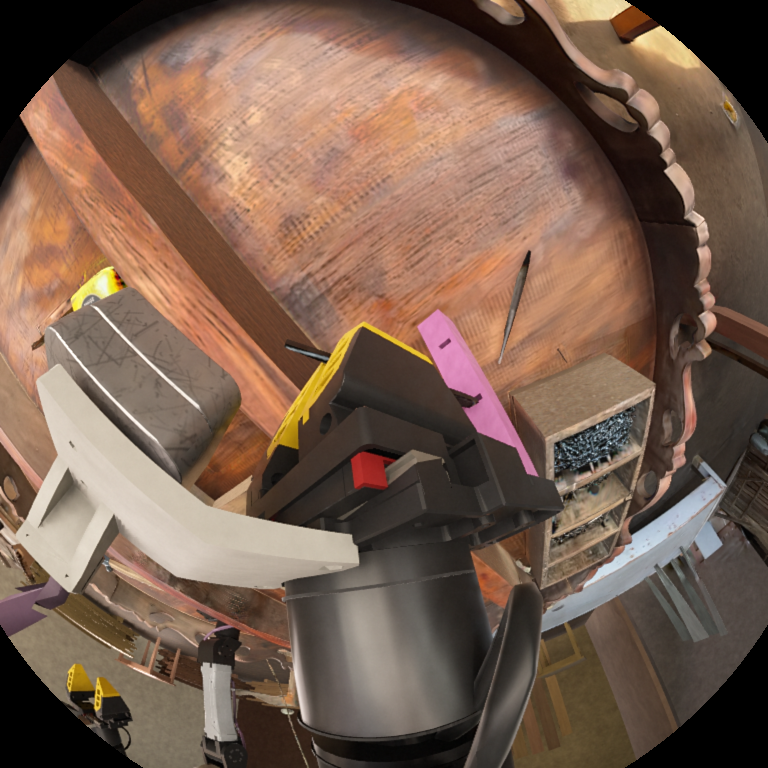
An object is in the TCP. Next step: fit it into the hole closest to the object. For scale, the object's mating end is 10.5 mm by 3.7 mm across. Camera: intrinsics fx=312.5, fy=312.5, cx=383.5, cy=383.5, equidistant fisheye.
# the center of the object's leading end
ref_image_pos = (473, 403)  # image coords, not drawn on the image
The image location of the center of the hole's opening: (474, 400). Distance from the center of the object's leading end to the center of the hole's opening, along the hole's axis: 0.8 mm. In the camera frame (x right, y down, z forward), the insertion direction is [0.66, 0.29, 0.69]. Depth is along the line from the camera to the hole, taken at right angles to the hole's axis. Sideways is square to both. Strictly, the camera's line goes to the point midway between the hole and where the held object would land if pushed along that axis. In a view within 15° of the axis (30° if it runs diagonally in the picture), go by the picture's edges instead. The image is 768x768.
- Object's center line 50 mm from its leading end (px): (427, 390)
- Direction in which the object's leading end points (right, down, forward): [0.74, 0.20, 0.64]
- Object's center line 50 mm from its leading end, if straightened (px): (434, 381)
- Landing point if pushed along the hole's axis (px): (473, 403)
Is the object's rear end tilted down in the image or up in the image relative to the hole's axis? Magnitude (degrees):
Down, 7 degrees
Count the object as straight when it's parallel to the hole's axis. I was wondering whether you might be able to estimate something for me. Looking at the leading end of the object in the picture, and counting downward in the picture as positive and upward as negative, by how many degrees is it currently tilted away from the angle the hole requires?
-7°
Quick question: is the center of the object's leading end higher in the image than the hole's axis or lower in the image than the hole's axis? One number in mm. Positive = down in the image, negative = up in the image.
3
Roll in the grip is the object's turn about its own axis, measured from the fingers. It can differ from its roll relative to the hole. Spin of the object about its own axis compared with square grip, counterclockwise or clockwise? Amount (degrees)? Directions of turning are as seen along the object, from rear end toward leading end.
Clockwise, 8 degrees
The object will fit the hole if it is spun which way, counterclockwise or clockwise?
counterclockwise
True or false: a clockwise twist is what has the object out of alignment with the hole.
True
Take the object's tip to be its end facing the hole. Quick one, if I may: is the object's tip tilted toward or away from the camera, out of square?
Toward
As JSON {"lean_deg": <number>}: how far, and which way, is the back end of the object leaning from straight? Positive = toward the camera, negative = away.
{"lean_deg": -2}
